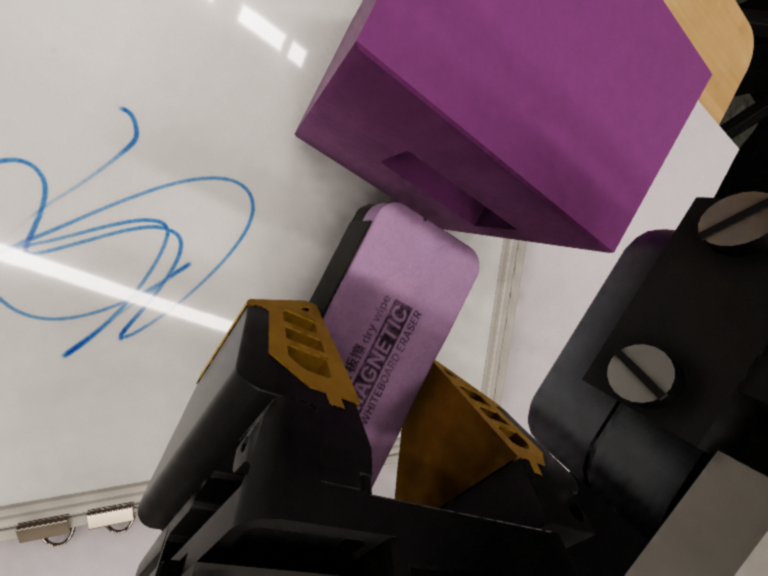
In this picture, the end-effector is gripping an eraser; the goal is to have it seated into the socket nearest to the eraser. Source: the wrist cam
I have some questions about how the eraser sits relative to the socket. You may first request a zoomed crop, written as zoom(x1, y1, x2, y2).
zoom(290, 110, 600, 420)
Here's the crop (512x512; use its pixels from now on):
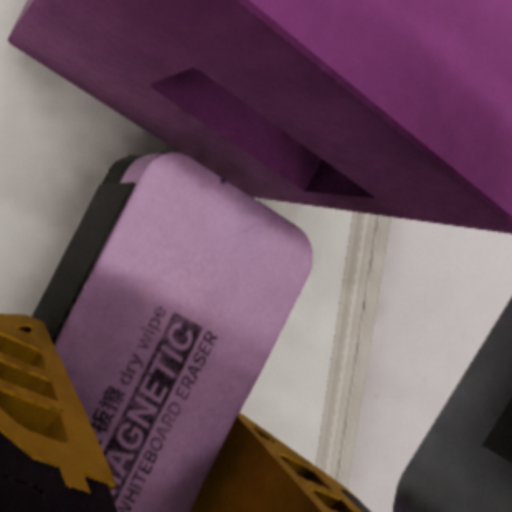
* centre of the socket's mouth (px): (259, 140)
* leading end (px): (222, 189)
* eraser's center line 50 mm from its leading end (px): (129, 373)
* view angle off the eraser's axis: 76.4 deg
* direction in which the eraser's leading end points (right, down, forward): [0.45, -0.89, 0.03]
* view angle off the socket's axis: 74.7 deg
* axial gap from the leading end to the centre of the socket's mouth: 12 mm
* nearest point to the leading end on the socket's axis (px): (234, 186)
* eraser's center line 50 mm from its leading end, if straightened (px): (127, 370)

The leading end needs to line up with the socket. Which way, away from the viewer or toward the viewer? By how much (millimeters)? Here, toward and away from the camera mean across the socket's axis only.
toward, 10 mm

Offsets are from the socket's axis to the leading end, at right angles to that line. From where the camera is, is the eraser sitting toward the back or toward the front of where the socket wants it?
back

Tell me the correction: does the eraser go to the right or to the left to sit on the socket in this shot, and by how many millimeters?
To the right, 2 millimeters

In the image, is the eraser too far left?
Yes

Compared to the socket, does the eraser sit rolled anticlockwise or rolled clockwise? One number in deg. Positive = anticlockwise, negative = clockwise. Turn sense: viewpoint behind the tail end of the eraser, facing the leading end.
-0.7

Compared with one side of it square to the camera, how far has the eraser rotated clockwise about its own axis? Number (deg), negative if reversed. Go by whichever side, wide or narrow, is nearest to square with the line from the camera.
26.1

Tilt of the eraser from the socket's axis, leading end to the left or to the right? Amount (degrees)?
left, 1.0 deg

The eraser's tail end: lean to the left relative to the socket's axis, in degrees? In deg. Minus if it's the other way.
-1.0

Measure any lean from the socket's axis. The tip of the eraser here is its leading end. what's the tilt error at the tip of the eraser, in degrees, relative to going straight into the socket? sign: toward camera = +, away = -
-3.9°

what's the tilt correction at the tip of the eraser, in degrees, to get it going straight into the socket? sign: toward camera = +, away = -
+3.9°
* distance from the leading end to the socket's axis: 10 mm
